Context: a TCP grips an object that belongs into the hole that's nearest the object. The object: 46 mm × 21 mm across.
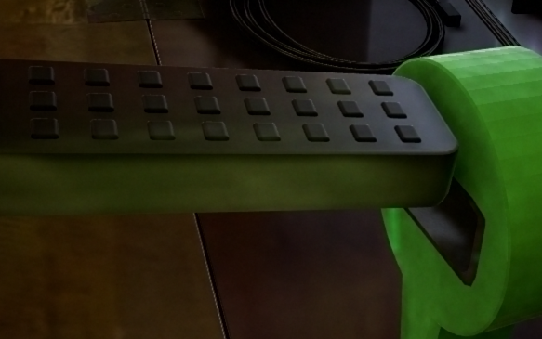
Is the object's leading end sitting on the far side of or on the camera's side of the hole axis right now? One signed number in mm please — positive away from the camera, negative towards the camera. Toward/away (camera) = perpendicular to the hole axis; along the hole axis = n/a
-19
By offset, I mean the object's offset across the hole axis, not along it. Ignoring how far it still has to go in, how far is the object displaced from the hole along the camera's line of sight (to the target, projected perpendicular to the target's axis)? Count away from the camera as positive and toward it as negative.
-19 mm
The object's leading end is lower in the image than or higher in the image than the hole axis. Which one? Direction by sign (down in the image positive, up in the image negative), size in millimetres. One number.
-19
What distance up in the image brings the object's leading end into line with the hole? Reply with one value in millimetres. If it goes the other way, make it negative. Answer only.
-19
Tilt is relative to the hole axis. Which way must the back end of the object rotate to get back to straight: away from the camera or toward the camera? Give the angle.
Toward the camera, 4°
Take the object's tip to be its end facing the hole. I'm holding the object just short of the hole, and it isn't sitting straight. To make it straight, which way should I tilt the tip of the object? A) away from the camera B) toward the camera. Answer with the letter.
A
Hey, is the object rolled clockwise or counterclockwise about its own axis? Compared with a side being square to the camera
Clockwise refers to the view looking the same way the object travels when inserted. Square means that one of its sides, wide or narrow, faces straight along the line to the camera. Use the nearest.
clockwise
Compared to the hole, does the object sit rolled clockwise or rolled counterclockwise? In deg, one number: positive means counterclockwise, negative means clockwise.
-1
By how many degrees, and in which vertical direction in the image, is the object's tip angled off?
10° down
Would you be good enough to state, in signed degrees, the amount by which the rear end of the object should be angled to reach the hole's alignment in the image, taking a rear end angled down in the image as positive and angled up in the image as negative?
+10°
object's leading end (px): (435, 139)
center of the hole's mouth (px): (433, 201)
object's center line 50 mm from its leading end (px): (268, 137)
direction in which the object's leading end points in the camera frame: [0.91, -0.06, 0.41]
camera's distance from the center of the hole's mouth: 29.0 cm
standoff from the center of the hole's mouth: 5 mm
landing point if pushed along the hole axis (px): (448, 137)
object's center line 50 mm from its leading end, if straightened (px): (275, 167)
